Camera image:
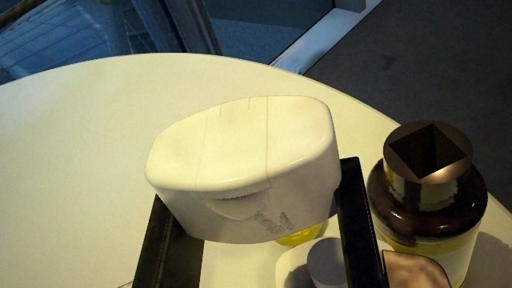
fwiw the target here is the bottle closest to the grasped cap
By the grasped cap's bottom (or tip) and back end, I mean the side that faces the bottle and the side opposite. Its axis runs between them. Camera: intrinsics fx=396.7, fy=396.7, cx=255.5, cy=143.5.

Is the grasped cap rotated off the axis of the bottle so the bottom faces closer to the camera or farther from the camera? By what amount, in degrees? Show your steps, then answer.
Bottom at (260, 195)
20 mm back along its center line: (238, 145)
If it were straight, that would be at (239, 149)
The difference has a component of 4.6 px farther from the camera
At about 2.96 px/mm, that's 4.6 / 2.96 = 1.6 mm
Its back end leans asin(1.6 / 20) = 5° that way, so its bottom points closer to the camera
Final answer: 5° closer
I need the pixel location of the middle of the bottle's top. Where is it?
(331, 260)
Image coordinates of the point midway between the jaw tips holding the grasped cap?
(261, 191)
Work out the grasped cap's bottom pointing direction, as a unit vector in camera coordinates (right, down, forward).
[0.28, 0.70, 0.66]
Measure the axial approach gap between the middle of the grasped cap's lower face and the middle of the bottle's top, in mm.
45.9
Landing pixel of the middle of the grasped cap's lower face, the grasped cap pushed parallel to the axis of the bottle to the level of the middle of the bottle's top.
(293, 266)
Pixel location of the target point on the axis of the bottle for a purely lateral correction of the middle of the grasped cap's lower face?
(310, 186)
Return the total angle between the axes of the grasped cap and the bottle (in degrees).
4
